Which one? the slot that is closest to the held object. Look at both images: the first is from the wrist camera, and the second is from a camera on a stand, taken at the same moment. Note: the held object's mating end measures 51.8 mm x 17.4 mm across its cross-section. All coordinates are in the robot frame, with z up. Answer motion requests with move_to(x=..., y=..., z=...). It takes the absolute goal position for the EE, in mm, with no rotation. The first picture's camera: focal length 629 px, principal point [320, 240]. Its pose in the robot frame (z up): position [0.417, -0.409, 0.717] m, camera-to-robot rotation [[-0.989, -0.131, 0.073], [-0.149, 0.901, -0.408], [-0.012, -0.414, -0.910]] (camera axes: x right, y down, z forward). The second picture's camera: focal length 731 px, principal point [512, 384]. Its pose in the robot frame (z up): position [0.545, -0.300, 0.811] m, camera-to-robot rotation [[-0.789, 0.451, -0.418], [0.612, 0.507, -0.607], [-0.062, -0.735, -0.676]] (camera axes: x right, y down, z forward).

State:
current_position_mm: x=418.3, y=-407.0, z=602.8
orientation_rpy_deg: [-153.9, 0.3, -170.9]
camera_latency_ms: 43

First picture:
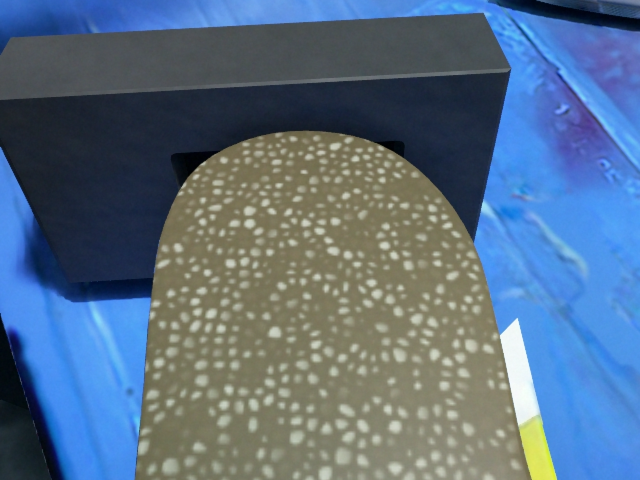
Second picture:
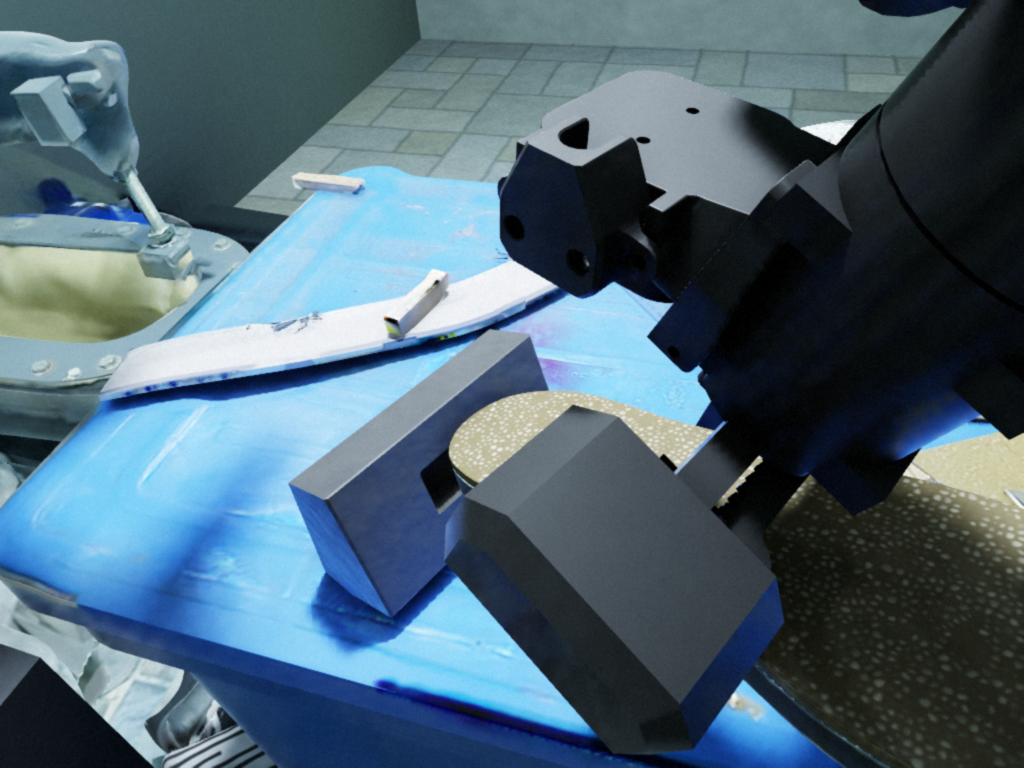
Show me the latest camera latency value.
43 ms
